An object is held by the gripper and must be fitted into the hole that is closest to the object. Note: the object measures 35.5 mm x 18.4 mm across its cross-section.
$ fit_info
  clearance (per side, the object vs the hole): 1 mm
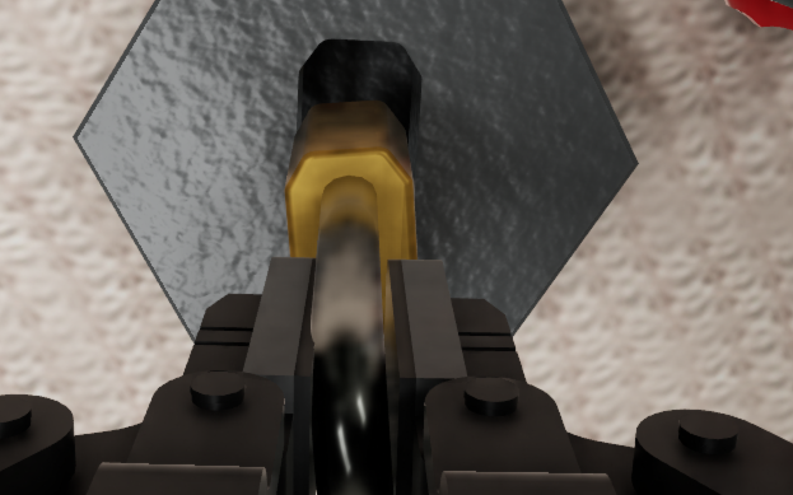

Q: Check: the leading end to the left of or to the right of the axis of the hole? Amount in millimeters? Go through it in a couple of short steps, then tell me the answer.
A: Leading end at (354, 203), hole at (356, 151)
Gap along the axis ≈ 2.4 mm
Pushed straight in, it lands at (354, 199)
Its miss has a component of 1.6 px to the left
Scale that way ≈ 5.92 px/mm
Offset = 1.6 / 5.92 = 0.3 mm
Answer: left, 0.3 mm
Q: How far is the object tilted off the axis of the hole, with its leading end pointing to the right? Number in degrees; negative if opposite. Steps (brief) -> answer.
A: Leading end at (354, 203)
50 mm back along its center line: (354, 319)
If it were straight, that would be at (356, 311)
The difference has a component of 2.3 px to the left
At about 7.71 px/mm, that's 2.3 / 7.71 = 0.3 mm
Its tail end leans asin(0.3 / 50) = 0° that way
Answer: 0
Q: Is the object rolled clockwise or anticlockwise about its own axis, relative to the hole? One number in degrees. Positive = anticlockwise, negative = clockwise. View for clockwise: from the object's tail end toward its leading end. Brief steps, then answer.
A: Across its leading end, its midline runs from (300, 206) to (409, 200)
Matched to the hole, that would run from (300, 200) to (409, 206)
So it's rolled about 7° anticlockwise
Answer: 7
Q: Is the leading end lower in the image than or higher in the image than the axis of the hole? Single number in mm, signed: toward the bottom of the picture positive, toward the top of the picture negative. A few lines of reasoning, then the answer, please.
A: Leading end at (354, 203), hole at (356, 151)
Gap along the axis ≈ 2.4 mm
Pushed straight in, it lands at (354, 199)
Its miss has a component of 48.3 px toward the bottom of the picture
Scale that way ≈ 5.72 px/mm
Offset = 48.3 / 5.72 = 8.4 mm
Answer: 8.4
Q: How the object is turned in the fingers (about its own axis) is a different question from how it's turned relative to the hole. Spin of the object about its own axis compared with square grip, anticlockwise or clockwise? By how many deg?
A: anticlockwise, 5°
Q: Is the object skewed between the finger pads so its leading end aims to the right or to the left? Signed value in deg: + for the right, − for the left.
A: 0
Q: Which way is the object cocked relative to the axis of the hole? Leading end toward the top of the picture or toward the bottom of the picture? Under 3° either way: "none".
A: none
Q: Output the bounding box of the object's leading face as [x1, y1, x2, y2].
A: [295, 99, 413, 302]
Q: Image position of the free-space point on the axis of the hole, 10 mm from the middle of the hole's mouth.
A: (356, 166)
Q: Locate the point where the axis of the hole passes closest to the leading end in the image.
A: (356, 154)
